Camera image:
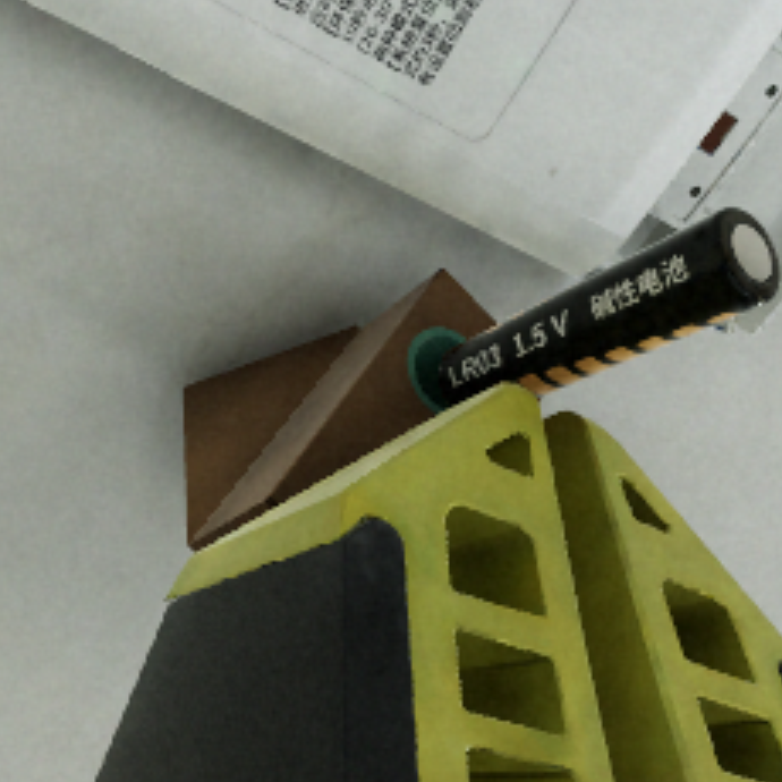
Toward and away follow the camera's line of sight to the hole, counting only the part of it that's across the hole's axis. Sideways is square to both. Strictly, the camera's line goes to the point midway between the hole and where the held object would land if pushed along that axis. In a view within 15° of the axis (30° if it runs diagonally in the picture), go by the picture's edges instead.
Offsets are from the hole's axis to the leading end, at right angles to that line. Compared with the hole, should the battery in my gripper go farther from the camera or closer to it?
It should go farther from the camera.

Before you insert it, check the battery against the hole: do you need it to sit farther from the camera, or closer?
Farther

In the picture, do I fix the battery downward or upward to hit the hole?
Fix it upward in the picture.

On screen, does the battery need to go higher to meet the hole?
Yes

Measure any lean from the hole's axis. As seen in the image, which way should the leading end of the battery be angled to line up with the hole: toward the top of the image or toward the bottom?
bottom
